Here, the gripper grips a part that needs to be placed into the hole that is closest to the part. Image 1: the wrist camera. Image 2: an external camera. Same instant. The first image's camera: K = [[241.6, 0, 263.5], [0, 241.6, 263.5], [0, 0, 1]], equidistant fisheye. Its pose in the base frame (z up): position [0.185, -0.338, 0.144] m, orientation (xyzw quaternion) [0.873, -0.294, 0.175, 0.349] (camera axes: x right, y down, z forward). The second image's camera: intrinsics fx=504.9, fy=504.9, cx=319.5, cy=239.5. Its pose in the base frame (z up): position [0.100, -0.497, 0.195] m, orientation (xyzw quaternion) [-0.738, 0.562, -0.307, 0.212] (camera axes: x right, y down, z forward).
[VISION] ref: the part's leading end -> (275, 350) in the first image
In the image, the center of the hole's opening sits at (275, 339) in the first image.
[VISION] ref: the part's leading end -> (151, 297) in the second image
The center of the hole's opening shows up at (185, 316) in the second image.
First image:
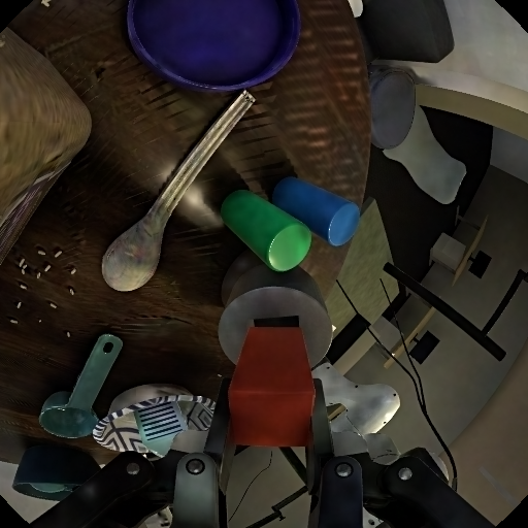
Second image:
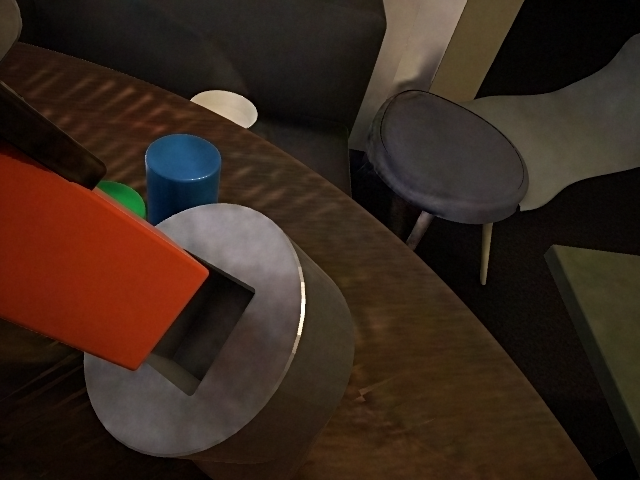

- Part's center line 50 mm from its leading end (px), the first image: (271, 407)
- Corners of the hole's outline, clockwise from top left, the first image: (245, 319), (299, 315), (302, 356), (253, 359)
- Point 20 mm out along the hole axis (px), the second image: (137, 293)
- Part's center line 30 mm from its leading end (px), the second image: (48, 240)
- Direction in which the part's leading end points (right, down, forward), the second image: [0.52, 0.49, 0.70]
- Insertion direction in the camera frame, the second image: [0.37, 0.41, 0.83]
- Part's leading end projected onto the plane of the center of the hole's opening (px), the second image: (181, 312)
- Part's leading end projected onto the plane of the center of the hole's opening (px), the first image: (275, 336)
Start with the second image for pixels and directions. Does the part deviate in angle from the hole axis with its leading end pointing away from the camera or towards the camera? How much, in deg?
Towards, 12 deg
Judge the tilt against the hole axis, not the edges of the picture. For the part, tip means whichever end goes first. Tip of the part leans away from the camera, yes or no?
No
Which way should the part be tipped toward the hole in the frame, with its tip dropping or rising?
rising
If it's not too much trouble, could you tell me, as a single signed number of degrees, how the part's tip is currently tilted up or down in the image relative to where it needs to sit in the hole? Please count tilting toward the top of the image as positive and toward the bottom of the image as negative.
-2°
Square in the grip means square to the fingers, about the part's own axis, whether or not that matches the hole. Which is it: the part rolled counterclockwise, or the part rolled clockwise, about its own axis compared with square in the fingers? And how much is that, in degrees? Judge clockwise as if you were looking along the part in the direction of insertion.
0 deg
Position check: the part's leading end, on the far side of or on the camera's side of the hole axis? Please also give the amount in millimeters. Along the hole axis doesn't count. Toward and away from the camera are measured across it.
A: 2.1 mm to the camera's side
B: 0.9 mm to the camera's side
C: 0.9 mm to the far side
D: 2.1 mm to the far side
D
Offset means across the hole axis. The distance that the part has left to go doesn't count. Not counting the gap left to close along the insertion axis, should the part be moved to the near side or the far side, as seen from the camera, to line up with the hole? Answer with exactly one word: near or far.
near
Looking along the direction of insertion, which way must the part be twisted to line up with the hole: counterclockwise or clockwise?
counterclockwise
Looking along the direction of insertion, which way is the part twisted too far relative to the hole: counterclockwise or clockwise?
clockwise
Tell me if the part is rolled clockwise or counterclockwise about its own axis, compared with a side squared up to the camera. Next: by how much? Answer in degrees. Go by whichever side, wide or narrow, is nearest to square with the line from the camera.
Clockwise, 10 deg
